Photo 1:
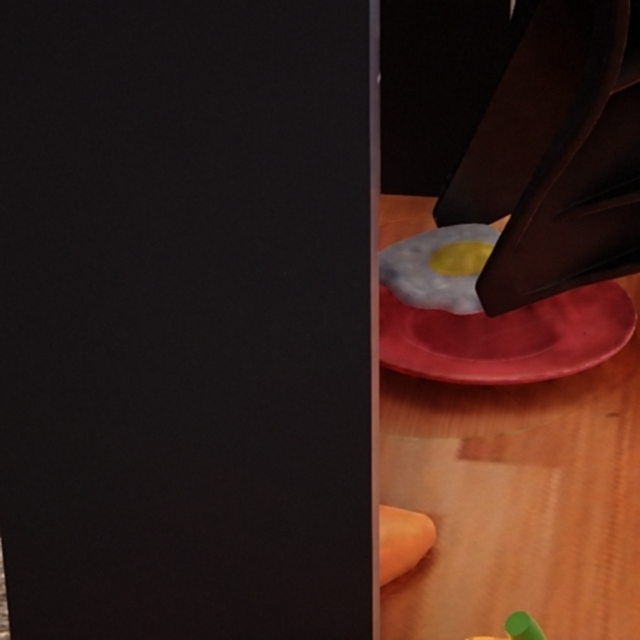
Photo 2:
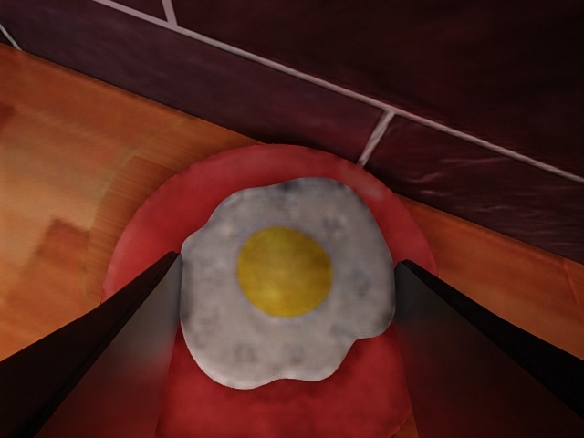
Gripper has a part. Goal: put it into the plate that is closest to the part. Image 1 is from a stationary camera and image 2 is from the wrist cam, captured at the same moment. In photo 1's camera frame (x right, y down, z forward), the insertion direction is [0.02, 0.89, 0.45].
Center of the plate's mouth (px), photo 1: (483, 306)
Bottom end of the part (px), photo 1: (466, 277)
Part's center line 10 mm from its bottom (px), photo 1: (464, 248)
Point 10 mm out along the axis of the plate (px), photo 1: (483, 277)
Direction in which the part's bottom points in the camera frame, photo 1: [0.09, 0.89, 0.45]
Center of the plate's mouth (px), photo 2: (280, 300)
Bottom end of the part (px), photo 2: (284, 276)
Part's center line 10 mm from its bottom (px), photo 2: (287, 267)
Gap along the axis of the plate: 10 mm
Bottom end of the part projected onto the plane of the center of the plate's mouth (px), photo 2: (283, 281)
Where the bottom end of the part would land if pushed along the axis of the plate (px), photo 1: (465, 307)
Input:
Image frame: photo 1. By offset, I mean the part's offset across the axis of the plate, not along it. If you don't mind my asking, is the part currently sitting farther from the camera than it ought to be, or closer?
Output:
closer
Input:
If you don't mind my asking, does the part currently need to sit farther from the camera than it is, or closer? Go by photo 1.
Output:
farther
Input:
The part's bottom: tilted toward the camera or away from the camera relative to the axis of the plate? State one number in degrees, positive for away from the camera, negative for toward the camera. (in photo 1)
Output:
+0.6
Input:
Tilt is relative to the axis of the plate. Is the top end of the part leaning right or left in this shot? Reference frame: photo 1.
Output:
Left.
